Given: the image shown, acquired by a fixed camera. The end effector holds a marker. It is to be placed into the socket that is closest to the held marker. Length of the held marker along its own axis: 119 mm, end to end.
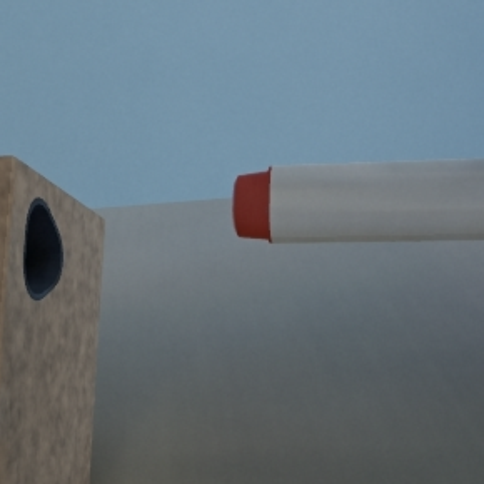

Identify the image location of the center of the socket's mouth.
(42, 251)

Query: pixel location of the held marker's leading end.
(236, 207)

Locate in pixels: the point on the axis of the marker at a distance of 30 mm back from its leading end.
(430, 202)

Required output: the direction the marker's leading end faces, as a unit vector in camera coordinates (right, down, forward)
[-0.97, 0.00, 0.26]

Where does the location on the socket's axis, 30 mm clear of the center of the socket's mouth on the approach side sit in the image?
(217, 249)

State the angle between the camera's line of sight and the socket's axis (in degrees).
66.7°

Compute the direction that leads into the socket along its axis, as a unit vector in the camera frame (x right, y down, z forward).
[-0.95, 0.00, 0.31]

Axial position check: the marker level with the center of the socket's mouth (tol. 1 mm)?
No

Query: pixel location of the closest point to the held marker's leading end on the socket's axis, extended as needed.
(231, 249)

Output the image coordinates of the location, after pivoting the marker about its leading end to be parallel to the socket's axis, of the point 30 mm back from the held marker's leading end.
(430, 203)

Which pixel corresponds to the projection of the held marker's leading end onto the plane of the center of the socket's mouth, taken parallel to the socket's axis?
(50, 211)

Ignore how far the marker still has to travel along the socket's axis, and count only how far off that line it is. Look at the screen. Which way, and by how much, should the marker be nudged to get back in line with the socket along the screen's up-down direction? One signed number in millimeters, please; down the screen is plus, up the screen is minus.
+6.6 mm

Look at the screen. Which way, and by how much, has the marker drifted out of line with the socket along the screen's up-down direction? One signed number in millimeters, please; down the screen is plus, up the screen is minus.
-6.6 mm

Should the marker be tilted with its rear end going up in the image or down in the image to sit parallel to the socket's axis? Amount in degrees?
Down, 0.2°

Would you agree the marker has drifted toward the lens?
No

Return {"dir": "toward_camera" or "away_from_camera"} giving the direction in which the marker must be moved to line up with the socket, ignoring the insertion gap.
{"dir": "toward_camera"}

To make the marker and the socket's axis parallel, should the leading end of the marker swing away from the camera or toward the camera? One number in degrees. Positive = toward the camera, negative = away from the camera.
-3.1

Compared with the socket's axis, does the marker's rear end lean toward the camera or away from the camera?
Away

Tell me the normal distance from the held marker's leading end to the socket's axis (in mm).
7.5 mm

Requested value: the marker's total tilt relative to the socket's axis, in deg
3.1°
